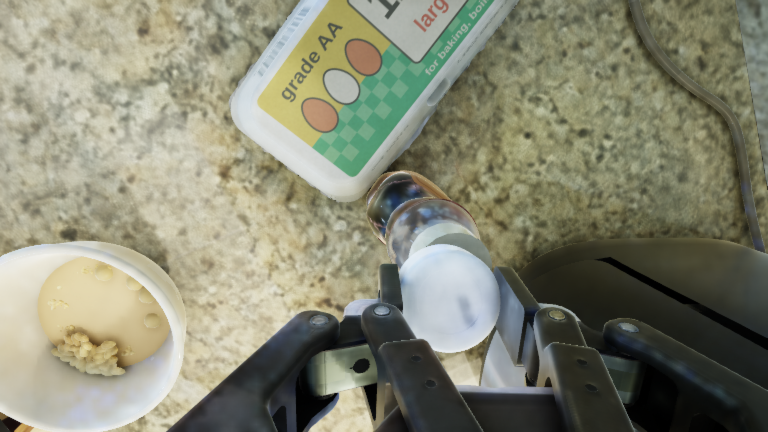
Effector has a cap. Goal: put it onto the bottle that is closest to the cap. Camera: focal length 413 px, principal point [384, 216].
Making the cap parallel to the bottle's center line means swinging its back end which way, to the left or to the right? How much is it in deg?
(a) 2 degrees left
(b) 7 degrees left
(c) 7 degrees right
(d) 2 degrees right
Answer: c
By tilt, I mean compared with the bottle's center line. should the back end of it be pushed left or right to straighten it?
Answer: right
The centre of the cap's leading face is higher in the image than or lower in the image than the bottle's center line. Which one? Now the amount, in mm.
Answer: 5 mm lower
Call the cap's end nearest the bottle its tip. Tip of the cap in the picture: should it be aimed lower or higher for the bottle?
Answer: higher
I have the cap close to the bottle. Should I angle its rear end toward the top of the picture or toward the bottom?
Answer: Bottom
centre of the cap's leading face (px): [442, 292]
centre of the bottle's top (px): [453, 270]
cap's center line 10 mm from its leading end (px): [446, 297]
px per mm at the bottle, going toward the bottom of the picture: 2.1
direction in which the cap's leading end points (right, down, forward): [0.00, 0.01, 1.00]
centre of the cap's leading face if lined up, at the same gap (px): [461, 280]
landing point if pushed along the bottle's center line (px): [436, 282]
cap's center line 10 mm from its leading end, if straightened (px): [448, 303]
